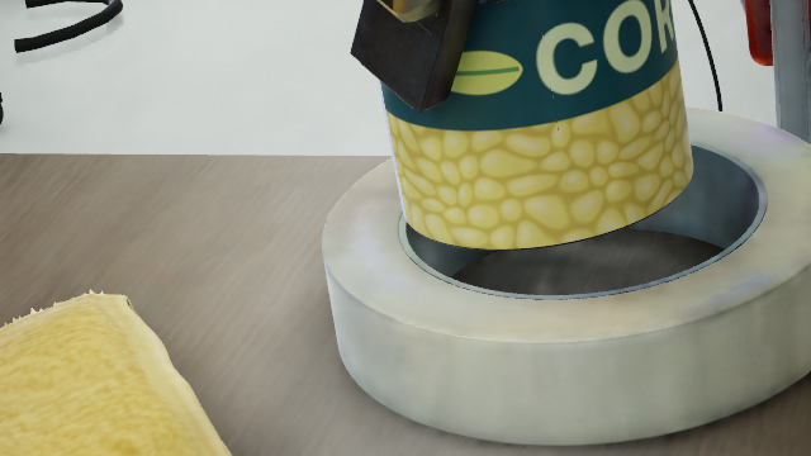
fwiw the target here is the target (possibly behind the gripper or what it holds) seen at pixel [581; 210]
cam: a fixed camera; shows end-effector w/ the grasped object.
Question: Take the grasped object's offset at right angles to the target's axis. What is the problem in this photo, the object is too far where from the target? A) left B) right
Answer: A
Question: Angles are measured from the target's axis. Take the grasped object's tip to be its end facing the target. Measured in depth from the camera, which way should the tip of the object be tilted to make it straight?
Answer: Away from the camera
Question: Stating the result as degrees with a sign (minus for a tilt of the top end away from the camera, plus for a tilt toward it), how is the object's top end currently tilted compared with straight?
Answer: -3°
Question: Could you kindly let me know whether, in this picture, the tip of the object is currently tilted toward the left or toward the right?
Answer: The tip is tilted toward the right.
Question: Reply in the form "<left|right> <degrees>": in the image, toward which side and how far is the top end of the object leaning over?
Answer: left 3
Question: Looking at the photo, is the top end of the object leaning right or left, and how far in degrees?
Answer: Left, 3°
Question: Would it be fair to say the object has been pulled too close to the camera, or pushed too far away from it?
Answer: pushed
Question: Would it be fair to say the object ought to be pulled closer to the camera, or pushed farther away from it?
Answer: pulled
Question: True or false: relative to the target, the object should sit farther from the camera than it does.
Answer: False
